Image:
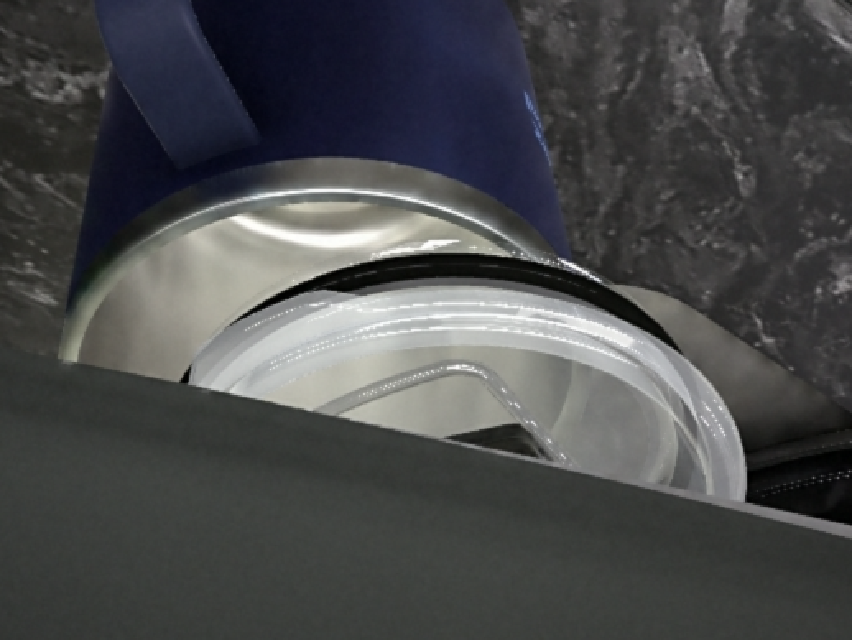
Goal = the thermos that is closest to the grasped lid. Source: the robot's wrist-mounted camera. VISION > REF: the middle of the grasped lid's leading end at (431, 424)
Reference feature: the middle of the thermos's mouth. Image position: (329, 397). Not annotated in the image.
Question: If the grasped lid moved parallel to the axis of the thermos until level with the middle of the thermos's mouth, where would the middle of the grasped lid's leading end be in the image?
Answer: (425, 356)

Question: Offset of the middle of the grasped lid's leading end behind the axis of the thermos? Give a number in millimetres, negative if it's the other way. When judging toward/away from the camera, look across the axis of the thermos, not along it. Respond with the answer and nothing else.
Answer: -8.1

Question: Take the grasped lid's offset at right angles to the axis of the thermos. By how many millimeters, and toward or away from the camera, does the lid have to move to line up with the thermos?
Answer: 8.1 mm away from the camera.

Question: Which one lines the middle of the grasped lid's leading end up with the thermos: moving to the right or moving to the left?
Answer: Left

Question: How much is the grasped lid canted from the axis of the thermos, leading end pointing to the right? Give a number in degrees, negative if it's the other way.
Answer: 0.4

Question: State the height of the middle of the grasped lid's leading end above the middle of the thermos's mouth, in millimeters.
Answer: 15.0

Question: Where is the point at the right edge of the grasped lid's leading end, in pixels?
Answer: (680, 408)

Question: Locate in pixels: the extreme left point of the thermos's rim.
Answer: (76, 414)

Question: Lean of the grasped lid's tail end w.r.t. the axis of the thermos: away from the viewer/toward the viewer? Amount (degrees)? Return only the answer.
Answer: 0.3° toward
